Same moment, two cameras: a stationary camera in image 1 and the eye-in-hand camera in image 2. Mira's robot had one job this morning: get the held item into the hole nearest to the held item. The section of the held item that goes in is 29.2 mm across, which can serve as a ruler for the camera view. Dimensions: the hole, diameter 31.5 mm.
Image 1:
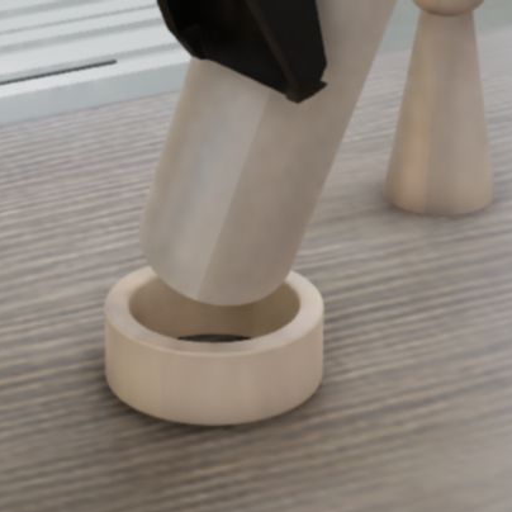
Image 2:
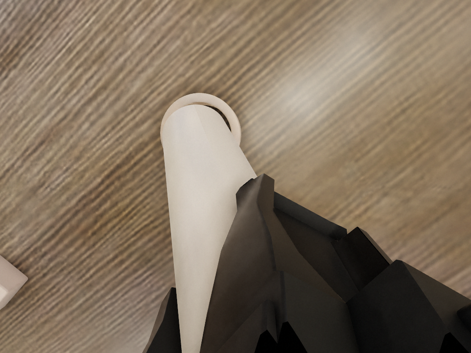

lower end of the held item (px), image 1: [216, 240]
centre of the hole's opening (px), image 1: [214, 301]
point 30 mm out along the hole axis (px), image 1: [214, 153]
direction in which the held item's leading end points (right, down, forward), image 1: [-0.22, 0.54, 0.81]
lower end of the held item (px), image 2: [195, 135]
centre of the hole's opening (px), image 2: [199, 135]
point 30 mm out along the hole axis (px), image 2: [185, 136]
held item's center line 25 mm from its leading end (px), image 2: [204, 164]
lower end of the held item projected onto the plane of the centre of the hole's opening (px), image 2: [200, 135]
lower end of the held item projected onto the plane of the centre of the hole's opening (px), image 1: [216, 302]

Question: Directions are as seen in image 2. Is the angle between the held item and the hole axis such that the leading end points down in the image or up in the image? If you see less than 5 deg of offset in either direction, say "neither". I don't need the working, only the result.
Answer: up

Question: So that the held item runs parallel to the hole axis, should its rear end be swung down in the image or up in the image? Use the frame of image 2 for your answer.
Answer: up

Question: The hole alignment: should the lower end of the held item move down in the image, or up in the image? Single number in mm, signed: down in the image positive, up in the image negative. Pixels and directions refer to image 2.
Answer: -0.1

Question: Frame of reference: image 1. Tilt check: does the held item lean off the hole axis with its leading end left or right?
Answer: left

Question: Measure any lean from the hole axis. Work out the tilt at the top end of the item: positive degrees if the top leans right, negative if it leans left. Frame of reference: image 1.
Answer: +12°
